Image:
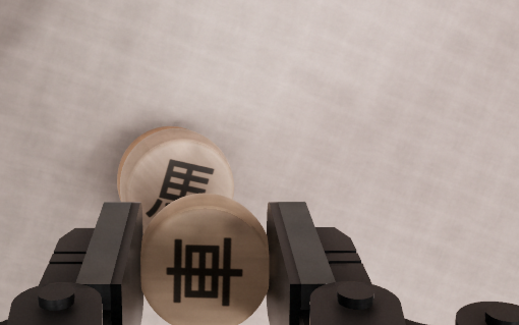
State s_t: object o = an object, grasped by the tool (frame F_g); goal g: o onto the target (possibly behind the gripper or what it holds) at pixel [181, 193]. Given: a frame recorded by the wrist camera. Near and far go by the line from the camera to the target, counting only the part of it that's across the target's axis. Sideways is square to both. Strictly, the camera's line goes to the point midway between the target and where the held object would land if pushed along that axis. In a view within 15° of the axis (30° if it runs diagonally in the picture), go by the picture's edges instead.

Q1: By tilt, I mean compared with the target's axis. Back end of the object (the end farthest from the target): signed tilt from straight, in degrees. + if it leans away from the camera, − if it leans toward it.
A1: -10°
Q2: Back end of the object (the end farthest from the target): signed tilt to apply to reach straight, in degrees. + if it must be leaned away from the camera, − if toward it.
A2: 10°
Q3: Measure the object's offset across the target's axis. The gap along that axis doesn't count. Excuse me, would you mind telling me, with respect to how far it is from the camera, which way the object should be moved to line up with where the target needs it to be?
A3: Nearer the camera
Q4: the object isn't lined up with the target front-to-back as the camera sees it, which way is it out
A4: back, away from the camera
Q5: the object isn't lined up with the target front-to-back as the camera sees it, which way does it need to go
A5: forward, toward the camera
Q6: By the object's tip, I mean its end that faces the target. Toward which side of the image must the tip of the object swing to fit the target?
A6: Left
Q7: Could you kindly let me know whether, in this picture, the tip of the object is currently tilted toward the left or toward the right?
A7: The tip is tilted toward the right.
